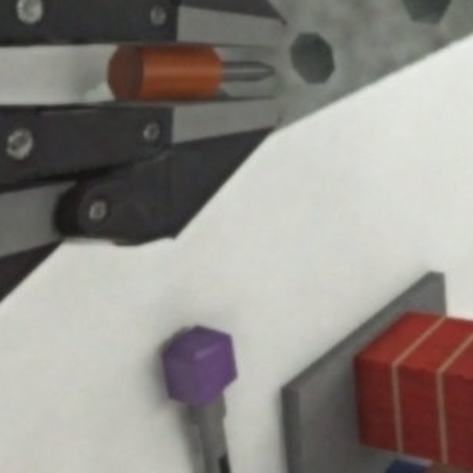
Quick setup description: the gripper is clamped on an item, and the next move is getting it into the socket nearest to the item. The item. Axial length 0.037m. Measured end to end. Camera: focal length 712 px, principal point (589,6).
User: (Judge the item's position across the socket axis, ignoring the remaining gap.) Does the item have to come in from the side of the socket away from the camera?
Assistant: Yes
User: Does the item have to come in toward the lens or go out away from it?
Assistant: in
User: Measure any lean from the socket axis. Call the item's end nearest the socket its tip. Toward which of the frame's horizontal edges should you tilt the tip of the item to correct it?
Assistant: Toward the top edge
